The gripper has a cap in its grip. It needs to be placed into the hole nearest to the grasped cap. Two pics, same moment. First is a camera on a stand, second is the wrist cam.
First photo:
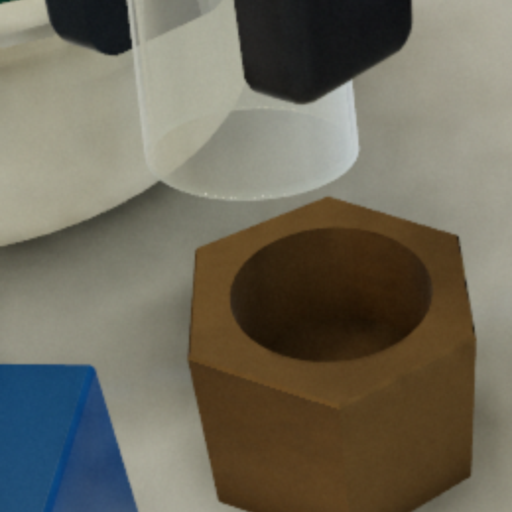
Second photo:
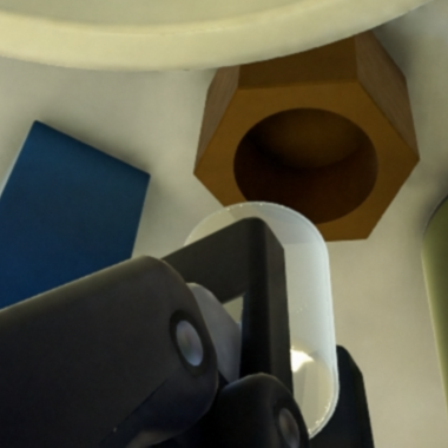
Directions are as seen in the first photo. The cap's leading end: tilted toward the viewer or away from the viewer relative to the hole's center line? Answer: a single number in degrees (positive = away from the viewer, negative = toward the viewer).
-9
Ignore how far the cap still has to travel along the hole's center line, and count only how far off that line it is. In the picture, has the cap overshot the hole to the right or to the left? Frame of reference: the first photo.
It has overshot to the left.
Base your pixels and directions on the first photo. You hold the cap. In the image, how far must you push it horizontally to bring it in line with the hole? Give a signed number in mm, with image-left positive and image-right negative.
-7.9 mm
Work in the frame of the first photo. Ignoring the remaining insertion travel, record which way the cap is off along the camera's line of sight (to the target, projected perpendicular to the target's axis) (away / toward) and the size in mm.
Toward, 3.1 mm
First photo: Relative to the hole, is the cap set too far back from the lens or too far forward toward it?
Too far forward toward the lens, 3.1 mm.
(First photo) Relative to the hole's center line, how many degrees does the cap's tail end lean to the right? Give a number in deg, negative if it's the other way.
1
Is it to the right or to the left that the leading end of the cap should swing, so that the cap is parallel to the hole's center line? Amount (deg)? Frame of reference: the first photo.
Right, 1°
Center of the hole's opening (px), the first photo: (333, 290)
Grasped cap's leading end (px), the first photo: (254, 150)
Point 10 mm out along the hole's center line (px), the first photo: (328, 236)
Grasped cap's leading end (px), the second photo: (254, 265)
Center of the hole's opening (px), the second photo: (305, 168)
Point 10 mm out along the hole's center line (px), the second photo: (305, 201)
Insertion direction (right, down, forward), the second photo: [0.01, -0.54, 0.84]
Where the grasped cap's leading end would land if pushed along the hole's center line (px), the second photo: (261, 168)
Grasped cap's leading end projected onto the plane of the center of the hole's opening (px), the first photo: (276, 311)
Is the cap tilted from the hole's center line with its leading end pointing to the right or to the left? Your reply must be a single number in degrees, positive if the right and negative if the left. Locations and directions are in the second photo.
-4
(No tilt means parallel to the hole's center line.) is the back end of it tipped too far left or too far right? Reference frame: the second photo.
right
